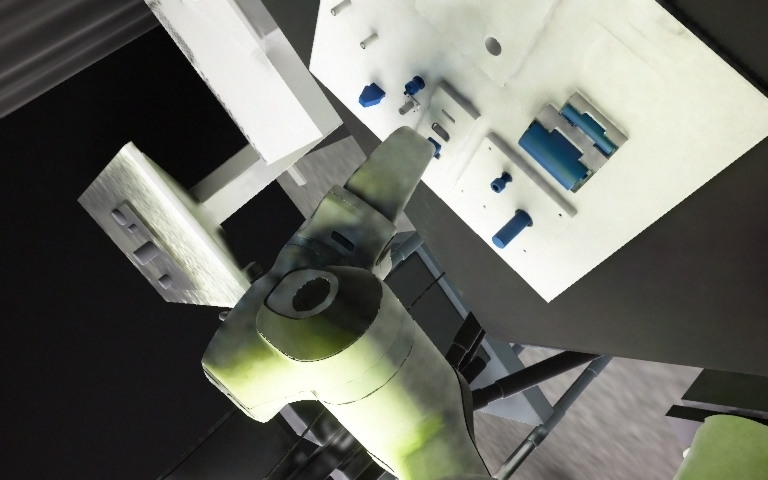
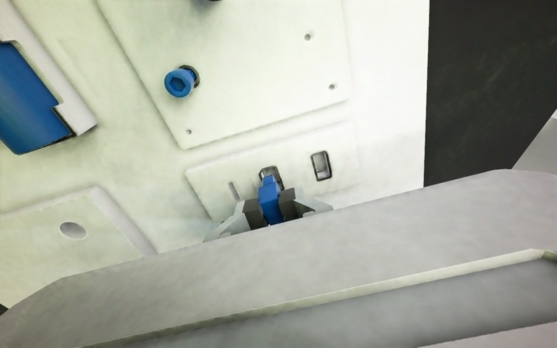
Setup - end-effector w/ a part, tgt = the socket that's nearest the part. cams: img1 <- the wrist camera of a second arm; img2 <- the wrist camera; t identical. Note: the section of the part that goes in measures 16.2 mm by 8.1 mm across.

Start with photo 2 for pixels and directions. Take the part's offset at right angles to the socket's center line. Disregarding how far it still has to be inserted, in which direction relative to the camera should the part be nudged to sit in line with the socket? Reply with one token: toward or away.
away

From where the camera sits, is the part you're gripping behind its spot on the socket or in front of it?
In front

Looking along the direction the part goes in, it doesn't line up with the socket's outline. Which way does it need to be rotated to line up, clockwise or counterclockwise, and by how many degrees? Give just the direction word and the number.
clockwise 6.2

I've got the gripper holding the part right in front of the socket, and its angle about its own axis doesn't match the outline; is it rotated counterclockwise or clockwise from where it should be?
It's rotated 6.2° counterclockwise from where it should be.
